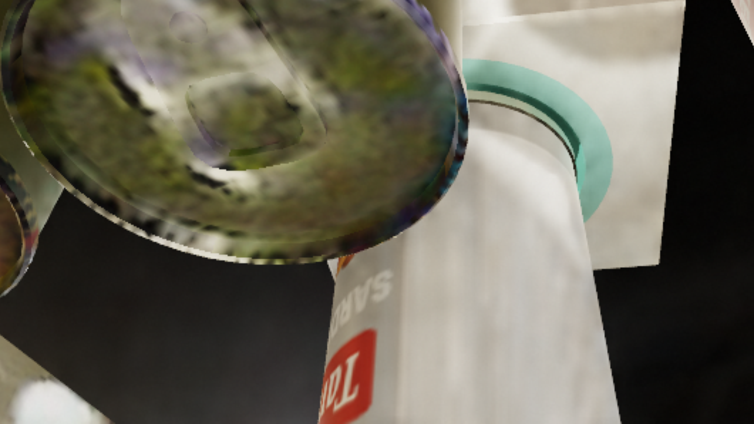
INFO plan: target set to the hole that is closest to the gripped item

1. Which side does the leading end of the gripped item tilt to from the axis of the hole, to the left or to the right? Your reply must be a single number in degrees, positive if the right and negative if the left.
-1
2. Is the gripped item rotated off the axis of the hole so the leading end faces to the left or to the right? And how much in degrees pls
left, 1°
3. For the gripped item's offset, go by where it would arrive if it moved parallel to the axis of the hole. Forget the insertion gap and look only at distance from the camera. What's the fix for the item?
Move it away from the camera.
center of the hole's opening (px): (463, 176)
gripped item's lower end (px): (461, 177)
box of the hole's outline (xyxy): [341, 83, 585, 252]
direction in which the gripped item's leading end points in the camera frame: [-0.04, -0.67, 0.74]
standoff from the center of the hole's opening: 5.4 mm
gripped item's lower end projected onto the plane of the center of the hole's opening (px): (461, 161)
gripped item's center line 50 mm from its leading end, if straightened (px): (463, 376)
